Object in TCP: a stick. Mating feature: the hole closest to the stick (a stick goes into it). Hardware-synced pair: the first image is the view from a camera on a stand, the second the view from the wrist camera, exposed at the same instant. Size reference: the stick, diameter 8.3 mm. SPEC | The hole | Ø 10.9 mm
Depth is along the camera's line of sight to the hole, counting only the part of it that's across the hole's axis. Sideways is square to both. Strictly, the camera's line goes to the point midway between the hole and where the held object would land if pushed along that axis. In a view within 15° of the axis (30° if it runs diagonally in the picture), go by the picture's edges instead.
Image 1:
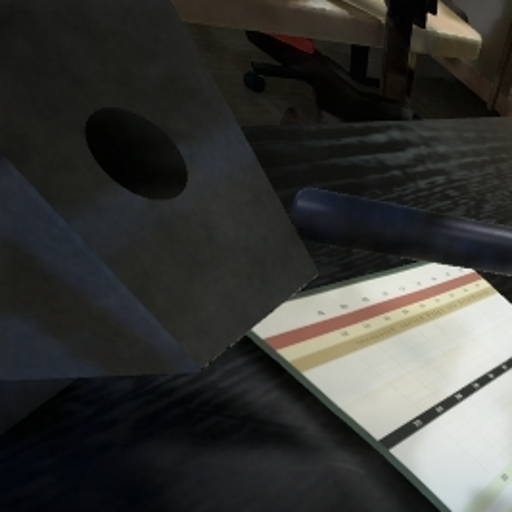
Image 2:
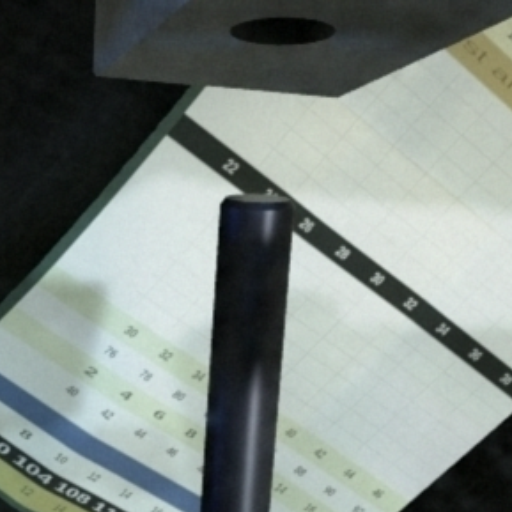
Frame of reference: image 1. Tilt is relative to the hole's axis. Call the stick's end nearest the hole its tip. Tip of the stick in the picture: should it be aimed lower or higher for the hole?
lower
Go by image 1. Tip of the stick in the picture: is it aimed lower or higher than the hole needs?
higher
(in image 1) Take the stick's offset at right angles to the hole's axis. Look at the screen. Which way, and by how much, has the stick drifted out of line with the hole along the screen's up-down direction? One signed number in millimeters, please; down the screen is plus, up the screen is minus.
+8 mm
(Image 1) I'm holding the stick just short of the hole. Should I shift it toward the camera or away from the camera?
I should shift it toward the camera.
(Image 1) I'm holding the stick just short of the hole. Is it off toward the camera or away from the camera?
It's off away from the camera.
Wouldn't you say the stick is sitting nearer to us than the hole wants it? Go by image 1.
No
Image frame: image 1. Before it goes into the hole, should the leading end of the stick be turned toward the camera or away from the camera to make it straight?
away
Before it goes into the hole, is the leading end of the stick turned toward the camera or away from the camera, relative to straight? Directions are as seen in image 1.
toward
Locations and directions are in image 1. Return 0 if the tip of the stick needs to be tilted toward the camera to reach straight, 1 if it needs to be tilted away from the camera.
1
